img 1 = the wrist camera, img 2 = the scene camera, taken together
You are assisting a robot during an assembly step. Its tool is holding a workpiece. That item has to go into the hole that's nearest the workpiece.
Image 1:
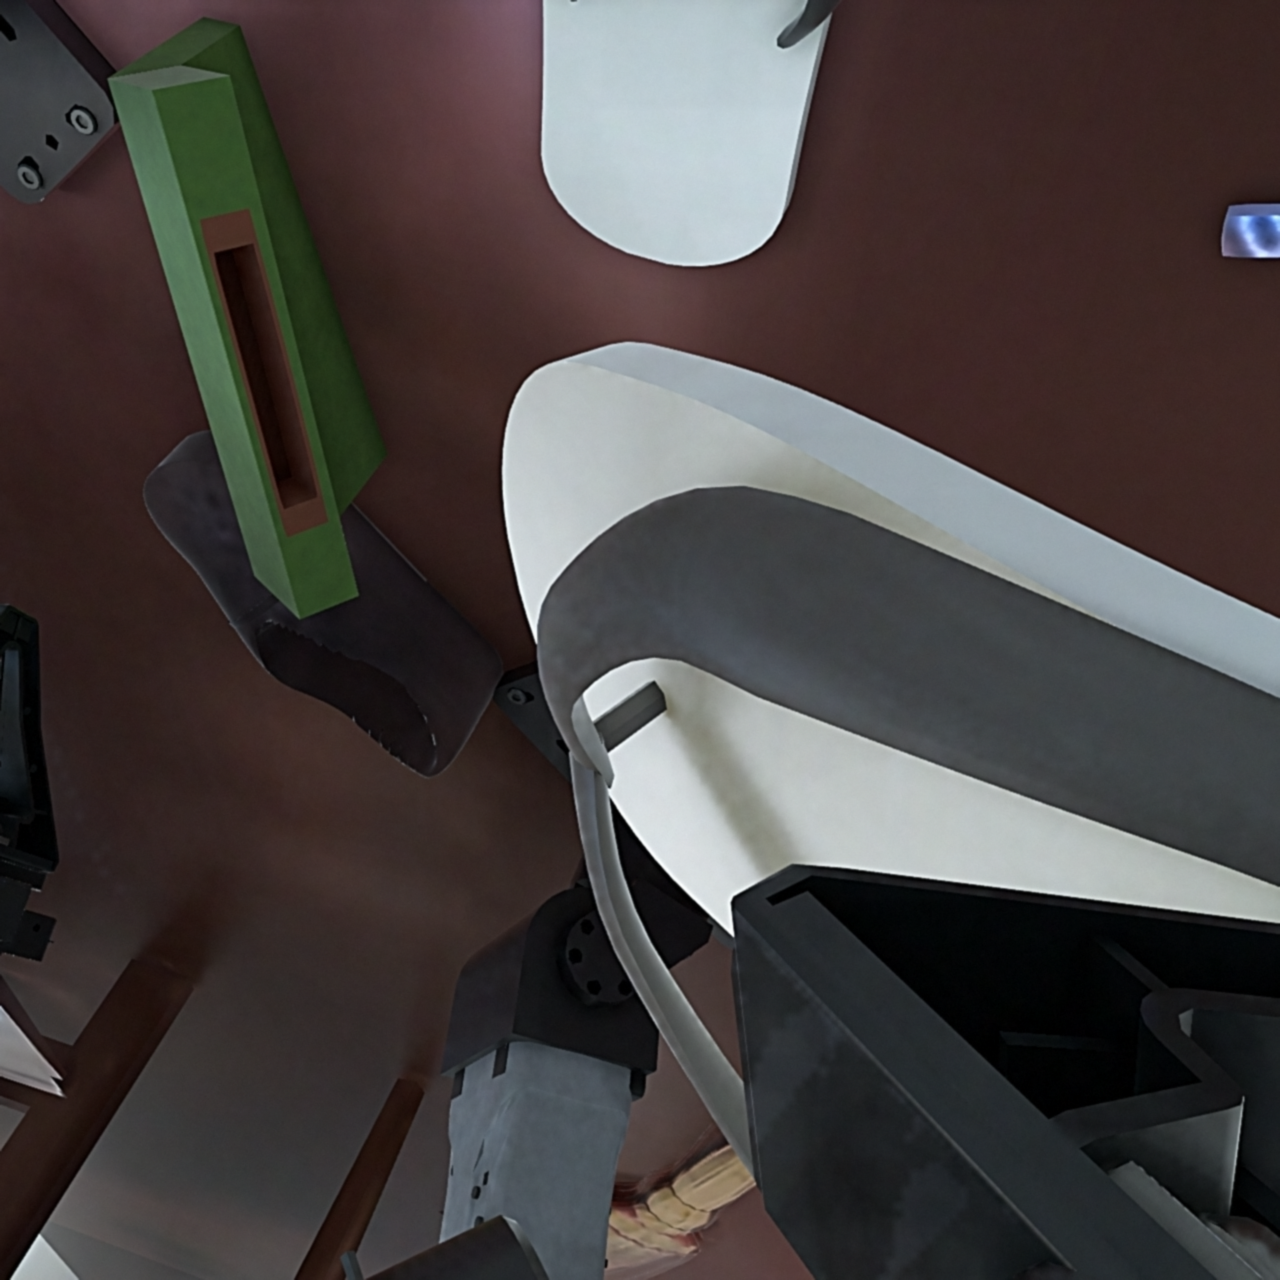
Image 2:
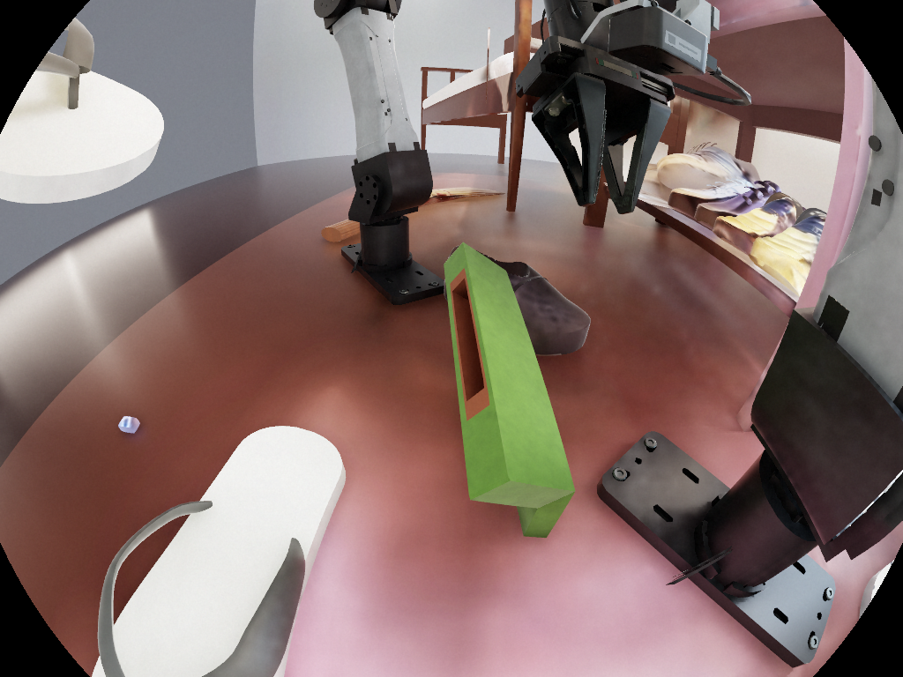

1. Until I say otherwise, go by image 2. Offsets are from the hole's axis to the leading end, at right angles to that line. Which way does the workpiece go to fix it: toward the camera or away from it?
Away from the camera, 13.0 mm.
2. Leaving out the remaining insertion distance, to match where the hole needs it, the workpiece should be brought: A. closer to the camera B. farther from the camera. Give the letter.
B
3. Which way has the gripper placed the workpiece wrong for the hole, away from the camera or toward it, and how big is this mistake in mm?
Toward the camera, 13.0 mm.
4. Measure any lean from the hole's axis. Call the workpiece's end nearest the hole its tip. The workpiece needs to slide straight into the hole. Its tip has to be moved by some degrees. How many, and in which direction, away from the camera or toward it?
8 degrees, toward the camera.
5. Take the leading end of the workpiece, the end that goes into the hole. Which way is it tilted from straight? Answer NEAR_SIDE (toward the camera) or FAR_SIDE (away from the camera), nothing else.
FAR_SIDE
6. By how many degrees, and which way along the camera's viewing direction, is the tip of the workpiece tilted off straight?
8° away from the camera
